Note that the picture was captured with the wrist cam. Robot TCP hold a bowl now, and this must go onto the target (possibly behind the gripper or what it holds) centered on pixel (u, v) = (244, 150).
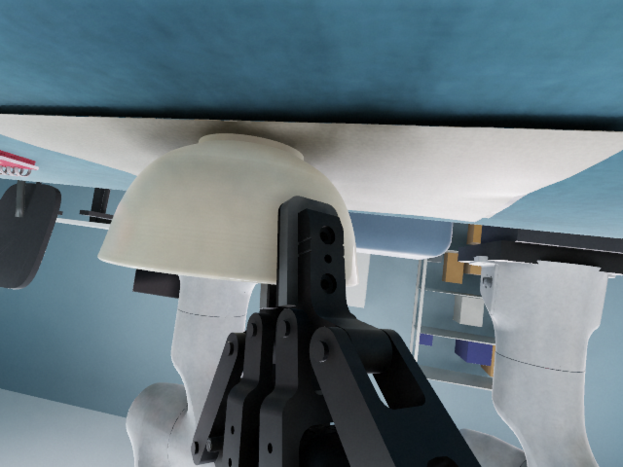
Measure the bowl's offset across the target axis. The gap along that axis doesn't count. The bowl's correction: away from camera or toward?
Away from the camera.
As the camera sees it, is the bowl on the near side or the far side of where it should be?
the near side
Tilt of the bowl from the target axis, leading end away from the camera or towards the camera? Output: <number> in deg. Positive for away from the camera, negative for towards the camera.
-1
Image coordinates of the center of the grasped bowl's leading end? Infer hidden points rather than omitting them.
(252, 151)
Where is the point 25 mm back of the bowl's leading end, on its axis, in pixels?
(246, 201)
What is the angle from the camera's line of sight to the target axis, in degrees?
74
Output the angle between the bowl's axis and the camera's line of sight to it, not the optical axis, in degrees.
75
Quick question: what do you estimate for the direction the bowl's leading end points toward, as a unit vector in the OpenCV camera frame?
[0.11, -0.99, 0.06]
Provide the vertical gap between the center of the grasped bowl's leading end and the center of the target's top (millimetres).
1.2
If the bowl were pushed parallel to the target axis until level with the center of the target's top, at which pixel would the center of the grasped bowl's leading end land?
(252, 149)
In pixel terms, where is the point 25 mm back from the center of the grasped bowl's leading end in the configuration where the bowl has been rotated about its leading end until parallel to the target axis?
(245, 201)
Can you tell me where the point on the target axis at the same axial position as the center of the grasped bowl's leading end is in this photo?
(244, 153)
